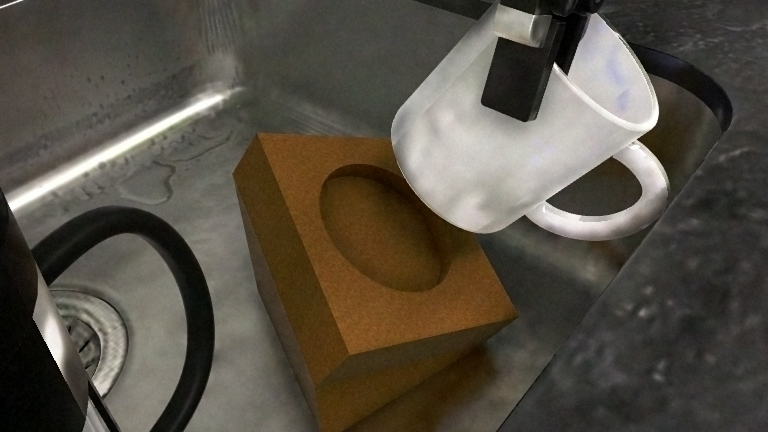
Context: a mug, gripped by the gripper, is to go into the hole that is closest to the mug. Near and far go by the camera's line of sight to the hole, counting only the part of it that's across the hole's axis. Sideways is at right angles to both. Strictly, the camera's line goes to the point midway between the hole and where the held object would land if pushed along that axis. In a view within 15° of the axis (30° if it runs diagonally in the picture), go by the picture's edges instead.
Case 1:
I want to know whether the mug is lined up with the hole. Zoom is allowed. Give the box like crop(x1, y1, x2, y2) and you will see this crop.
crop(250, 0, 670, 420)
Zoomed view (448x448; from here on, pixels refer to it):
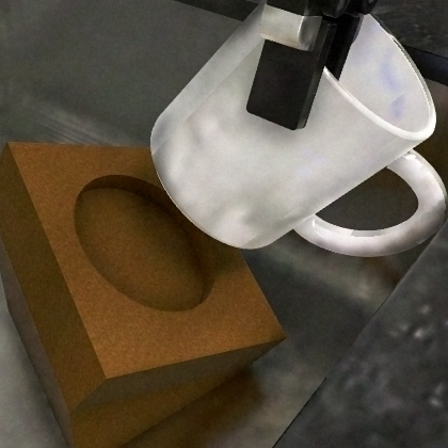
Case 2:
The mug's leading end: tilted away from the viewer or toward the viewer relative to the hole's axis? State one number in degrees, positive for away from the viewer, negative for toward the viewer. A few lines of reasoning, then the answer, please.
Leading end at (215, 179)
50 mm back along its center line: (291, 113)
If it were straight, that would be at (284, 105)
The difference has a component of 0.9 px toward the viewer
At about 1.05 px/mm, that's 0.9 / 1.05 = 0.9 mm
Its tail end leans asin(0.9 / 50) = 1° that way, so its leading end points away from the viewer
=> 1
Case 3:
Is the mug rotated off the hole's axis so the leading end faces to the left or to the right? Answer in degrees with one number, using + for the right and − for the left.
-5
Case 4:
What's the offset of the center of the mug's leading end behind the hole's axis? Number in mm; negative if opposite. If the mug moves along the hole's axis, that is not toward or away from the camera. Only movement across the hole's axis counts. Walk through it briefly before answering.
Leading end at (215, 179), hole at (147, 239)
Gap along the axis ≈ 37.7 mm
Pushed straight in, it lands at (170, 226)
Its miss has a component of 25.0 px away from the viewer
Scale that way ≈ 1.3 px/mm
Offset = 25.0 / 1.3 = 19.2 mm
=> 19.2
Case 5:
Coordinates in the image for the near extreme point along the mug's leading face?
(181, 215)
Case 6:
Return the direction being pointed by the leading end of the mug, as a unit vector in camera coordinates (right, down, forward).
[-0.57, 0.51, 0.65]
